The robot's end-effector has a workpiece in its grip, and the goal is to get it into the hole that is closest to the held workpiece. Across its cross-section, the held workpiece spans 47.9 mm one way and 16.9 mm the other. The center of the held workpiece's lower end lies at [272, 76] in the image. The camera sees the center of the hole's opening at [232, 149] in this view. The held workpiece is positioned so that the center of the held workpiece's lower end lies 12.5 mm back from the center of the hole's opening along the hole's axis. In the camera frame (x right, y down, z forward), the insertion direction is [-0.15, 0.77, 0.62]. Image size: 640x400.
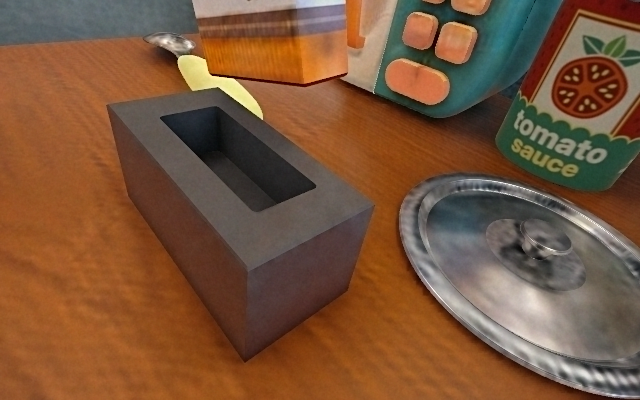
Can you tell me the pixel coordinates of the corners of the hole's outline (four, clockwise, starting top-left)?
[158, 116], [217, 105], [318, 186], [254, 213]
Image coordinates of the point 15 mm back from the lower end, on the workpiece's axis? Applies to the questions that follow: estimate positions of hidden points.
[264, 20]
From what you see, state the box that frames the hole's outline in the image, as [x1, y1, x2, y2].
[158, 105, 318, 213]
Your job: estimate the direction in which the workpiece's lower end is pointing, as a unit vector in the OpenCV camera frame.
[0.08, 0.87, 0.48]
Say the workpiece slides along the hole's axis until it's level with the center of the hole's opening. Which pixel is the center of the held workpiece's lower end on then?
[269, 114]
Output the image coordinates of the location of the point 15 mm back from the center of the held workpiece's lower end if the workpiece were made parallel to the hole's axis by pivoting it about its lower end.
[275, 22]
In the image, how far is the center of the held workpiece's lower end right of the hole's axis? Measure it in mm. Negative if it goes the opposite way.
10.4
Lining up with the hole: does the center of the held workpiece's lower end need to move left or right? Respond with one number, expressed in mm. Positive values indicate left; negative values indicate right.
10.4
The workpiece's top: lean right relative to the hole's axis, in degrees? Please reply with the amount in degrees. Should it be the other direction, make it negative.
-12
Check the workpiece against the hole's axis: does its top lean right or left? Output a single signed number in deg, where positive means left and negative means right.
12
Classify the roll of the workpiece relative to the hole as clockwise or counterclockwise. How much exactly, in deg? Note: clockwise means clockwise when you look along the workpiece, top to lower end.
Counterclockwise, 2 deg
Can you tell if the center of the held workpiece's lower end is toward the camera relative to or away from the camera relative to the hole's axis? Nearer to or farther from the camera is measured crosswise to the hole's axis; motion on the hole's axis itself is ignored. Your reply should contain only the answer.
Away
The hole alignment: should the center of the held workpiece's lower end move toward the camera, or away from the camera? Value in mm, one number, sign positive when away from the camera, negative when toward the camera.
-22.2
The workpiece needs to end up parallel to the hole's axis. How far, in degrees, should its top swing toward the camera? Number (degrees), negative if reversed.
12
